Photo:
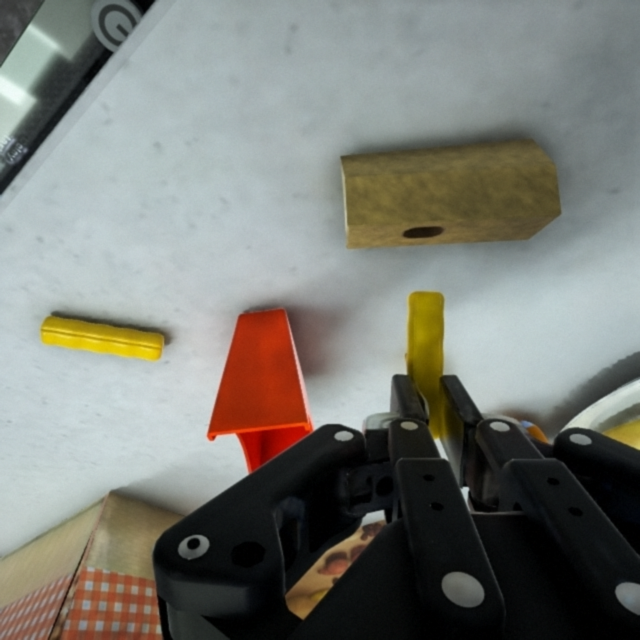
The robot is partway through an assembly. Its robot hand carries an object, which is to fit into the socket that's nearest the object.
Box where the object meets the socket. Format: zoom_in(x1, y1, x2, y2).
zoom_in(280, 180, 550, 450)
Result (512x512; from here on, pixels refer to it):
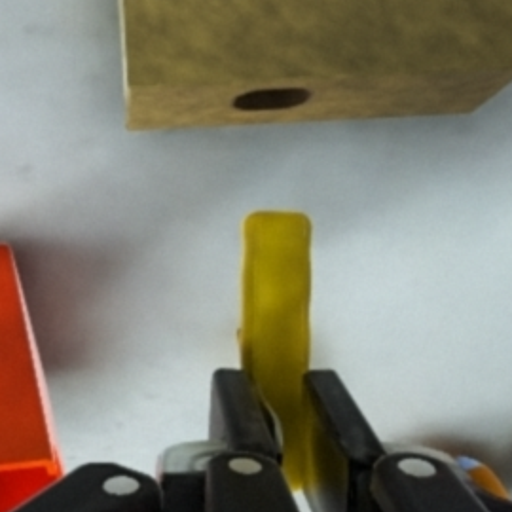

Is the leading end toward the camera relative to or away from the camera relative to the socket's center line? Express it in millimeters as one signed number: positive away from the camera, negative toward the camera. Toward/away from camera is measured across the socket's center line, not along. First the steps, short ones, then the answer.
Leading end at [276, 211], socket at [271, 99]
Gap along the axis ≈ 19.6 mm
Pushed straight in, it lands at [268, 113]
Its miss has a component of 13.5 px away from the camera
Scale that way ≈ 1.61 px/mm
Offset = 13.5 / 1.61 = 8.4 mm
So: 8.4

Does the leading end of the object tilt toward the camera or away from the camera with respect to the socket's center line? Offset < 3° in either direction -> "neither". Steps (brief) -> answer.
If it were straight, the object would be seen about 79° from end-on
It's seen about 85° from end-on
Its tail end leans 85 - 79 = 6° away from the camera, so its leading end points toward the camera
So: toward

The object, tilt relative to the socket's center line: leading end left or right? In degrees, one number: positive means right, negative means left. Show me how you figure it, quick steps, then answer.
Leading end at [276, 211]
30 mm back along its center line: [274, 367]
If it were straight, that would be at [287, 368]
The difference has a component of 13.8 px left
At about 5.4 px/mm, that's 13.8 / 5.4 = 2.6 mm
Its tail end leans asin(2.6 / 30) = 5° that way, so its leading end points right
So: 5

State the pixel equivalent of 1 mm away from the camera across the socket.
1.7

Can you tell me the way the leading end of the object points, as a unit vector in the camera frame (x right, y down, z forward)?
[0.02, -1.00, 0.02]

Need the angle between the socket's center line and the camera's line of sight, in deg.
72°

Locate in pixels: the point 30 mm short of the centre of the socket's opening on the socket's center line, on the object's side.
[283, 258]
